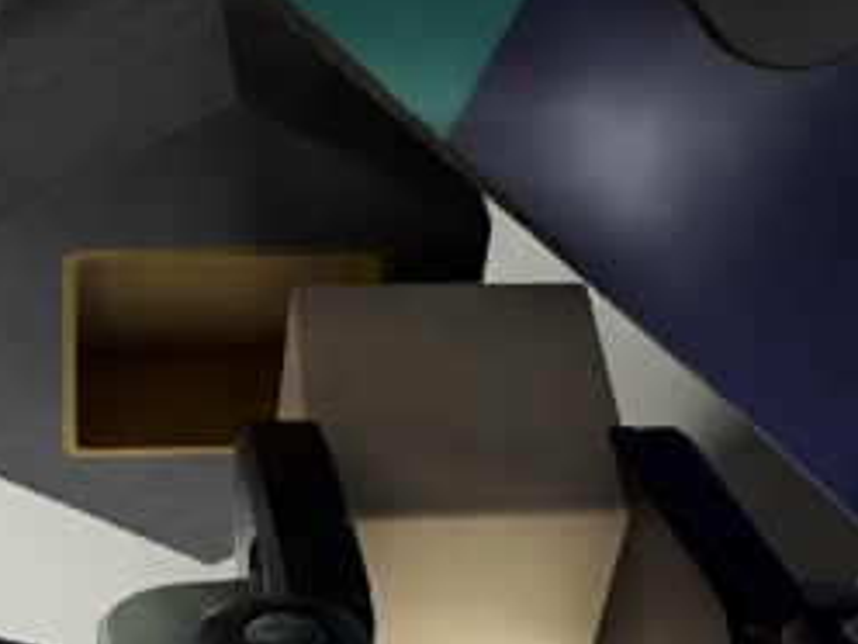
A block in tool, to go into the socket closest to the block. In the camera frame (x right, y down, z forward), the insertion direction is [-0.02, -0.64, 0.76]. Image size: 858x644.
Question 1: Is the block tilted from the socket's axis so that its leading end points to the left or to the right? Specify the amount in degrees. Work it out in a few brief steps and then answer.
Leading end at [423, 367]
20 mm back along its center line: [456, 523]
If it were straight, that would be at [459, 507]
The difference has a component of 4.6 px to the left
At about 11.7 px/mm, that's 4.6 / 11.7 = 0.4 mm
Its back end leans asin(0.4 / 20) = 1° that way, so its leading end points to the right
Answer: right, 1°

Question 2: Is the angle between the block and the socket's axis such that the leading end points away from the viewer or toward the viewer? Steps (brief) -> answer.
If it were straight, the block would be seen about 38° from end-on
It's seen about 44° from end-on
Its back end leans 44 - 38 = 6° away from the viewer, so its leading end points toward the viewer
Answer: toward

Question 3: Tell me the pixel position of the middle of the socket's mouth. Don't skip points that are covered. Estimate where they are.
[222, 355]

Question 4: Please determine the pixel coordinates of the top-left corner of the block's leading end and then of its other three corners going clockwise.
[290, 280], [588, 277], [546, 448], [272, 451]

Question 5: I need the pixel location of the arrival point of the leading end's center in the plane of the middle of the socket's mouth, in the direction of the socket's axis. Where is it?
[414, 331]
